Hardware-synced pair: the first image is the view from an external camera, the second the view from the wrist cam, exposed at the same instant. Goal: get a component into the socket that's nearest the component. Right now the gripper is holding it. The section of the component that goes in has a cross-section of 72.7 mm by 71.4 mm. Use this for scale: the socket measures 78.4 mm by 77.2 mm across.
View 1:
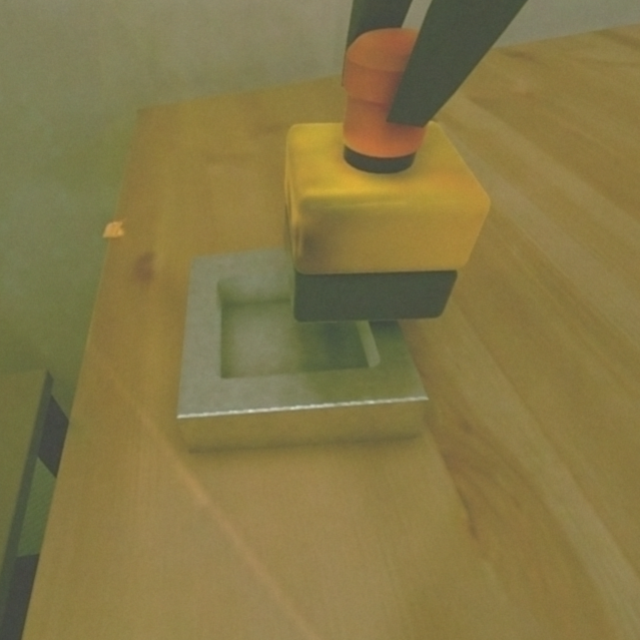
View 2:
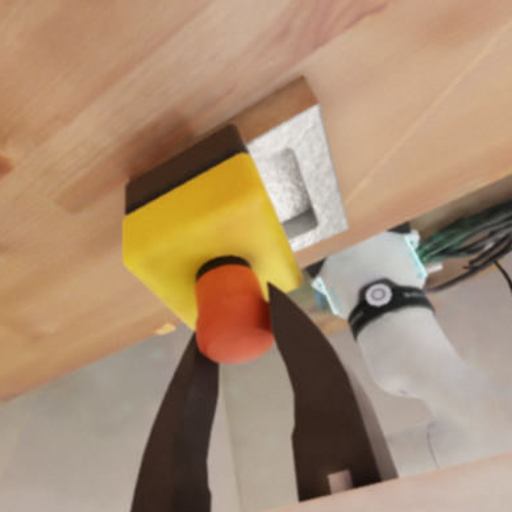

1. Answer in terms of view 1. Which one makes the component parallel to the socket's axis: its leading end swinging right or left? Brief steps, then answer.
Leading end at (354,276)
50 mm back along its center line: (370,189)
If it were straight, that would be at (363,188)
The difference has a component of 7.3 px right
At about 2.31 px/mm, that's 7.3 / 2.31 = 3.2 mm
Its rear end leans asin(3.2 / 50) = 4° that way, so its leading end points left
Answer: right

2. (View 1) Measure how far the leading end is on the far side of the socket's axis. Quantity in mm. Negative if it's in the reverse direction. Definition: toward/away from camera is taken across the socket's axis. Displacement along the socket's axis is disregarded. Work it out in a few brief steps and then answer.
View 1: leading end at (354,276), socket at (288,316)
View 2: leading end at (205,199), socket at (254,216)
Let g be the gap along the axis, d the offset away from view 1's camera, and s the offset to the right in view 1
s ≈ 33.4 mm
In view 1 it looks 19.7 mm out along the axis: 0.74 g + 0.67 d - 0.06 s = 19.7
In view 2 it looks -25.9 mm across the axis (right is positive): -1.0 d - 0.01 s = -25.9
Solving: g = 6.2 mm, d = 25.6 mm
Answer: 25.6

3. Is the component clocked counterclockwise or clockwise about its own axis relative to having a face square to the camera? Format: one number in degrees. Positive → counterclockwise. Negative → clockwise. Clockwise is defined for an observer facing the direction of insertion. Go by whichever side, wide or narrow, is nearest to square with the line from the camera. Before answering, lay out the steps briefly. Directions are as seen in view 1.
Across its leading end, its midline runs from (288,279) to (422,273)
Square to the camera, that would run from (290,268) to (424,285)
So it's rolled about 16° counterclockwise
Answer: 16
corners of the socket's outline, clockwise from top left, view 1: (216,278), (349,264), (382,366), (214,380)
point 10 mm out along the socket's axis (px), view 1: (288,302)
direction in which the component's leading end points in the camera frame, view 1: [0.08, 0.67, 0.74]
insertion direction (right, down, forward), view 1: [0.14, 0.69, 0.71]
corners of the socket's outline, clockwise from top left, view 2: (177,205), (291,144), (320,226), (228,267)
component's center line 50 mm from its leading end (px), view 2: (216,256)
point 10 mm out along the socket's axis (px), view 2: (257,226)
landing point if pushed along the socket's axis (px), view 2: (204,192)
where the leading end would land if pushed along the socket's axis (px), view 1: (353,286)

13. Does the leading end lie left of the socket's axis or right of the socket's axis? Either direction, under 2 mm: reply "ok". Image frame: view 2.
left

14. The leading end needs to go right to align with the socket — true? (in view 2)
yes
